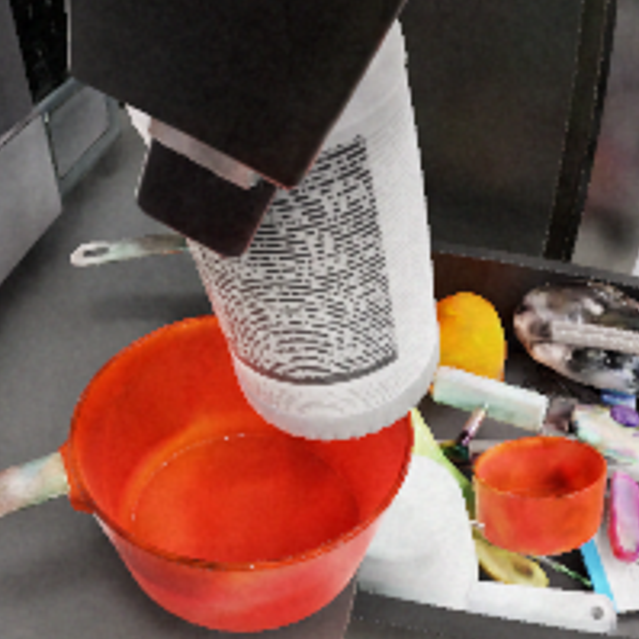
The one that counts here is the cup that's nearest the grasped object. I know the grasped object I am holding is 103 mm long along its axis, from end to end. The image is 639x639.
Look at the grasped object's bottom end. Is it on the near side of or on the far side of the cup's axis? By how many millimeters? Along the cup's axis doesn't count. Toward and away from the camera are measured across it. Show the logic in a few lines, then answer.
Bottom at (339, 363), cup at (239, 420)
Gap along the axis ≈ 13.4 mm
Pushed straight in, it lands at (336, 399)
Its miss has a component of 23.7 px to the far side
Scale that way ≈ 2.68 px/mm
Offset = 23.7 / 2.68 = 8.8 mm
Final answer: 8.8 mm to the far side
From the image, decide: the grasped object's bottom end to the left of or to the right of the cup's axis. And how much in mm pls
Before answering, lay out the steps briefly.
Bottom at (339, 363), cup at (239, 420)
Gap along the axis ≈ 13.4 mm
Pushed straight in, it lands at (336, 399)
Its miss has a component of 96.5 px right
Scale that way ≈ 3.66 px/mm
Offset = 96.5 / 3.66 = 26.4 mm
Final answer: 26.4 mm right
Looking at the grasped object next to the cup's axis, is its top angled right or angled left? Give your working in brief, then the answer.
Bottom at (339, 363)
50 mm back along its center line: (303, 209)
If it were straight, that would be at (349, 192)
The difference has a component of 47.3 px left
At about 4.6 px/mm, that's 47.3 / 4.6 = 10.3 mm
Its top leans asin(10.3 / 50) = 12° that way, so its bottom points right
Final answer: left
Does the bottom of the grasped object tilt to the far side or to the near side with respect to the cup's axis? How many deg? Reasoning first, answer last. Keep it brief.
If it were straight, the grasped object would be seen about 48° from end-on
It's seen about 42° from end-on
Its top leans 48 - 42 = 6° to the near side, so its bottom points to the far side
Final answer: 6° to the far side
